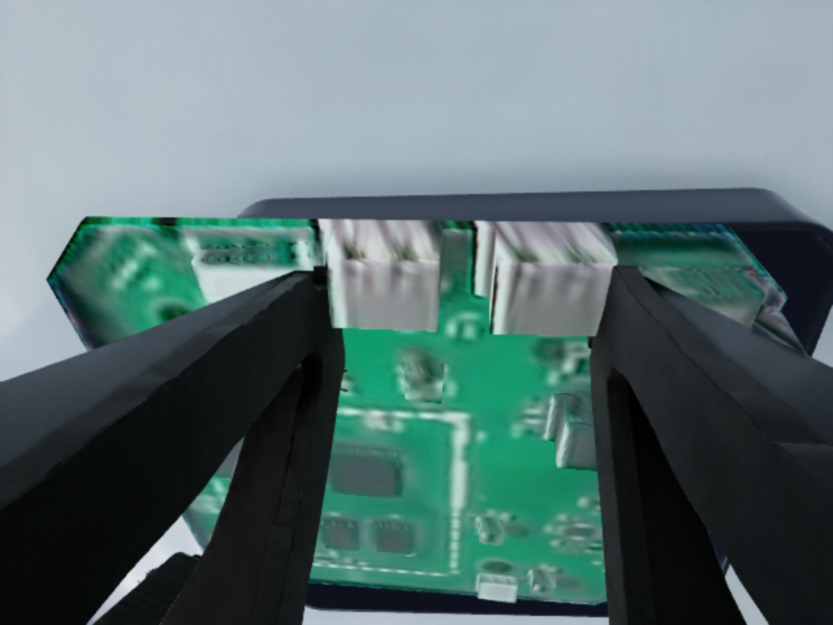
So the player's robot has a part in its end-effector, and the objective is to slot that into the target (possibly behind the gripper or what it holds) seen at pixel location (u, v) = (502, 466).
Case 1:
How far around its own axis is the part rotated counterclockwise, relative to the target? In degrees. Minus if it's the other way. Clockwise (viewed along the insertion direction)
-0.4

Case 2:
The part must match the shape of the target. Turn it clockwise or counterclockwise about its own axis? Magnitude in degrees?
Counterclockwise, 0.4 degrees

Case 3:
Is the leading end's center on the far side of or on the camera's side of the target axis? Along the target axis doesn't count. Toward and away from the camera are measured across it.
Camera's side

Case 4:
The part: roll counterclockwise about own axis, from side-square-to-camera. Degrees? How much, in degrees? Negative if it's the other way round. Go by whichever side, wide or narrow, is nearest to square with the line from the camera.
7.1

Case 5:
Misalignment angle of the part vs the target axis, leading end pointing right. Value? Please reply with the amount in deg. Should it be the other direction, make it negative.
3.3

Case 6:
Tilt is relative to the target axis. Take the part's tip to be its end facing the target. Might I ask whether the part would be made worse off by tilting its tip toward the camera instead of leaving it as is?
Yes

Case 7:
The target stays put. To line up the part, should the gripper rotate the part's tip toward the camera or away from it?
Rotate the tip 8.6° away from the camera.

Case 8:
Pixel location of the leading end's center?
(409, 459)

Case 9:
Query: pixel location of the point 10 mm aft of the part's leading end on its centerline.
(403, 507)

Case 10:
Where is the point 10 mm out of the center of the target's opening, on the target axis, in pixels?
(506, 504)

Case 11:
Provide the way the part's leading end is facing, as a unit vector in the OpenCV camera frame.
[0.09, -0.64, 0.76]

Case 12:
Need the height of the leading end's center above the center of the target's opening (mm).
11.1 mm

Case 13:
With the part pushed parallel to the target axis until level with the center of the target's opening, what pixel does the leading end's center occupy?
(412, 419)

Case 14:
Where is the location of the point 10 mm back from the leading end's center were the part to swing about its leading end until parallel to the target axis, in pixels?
(405, 502)
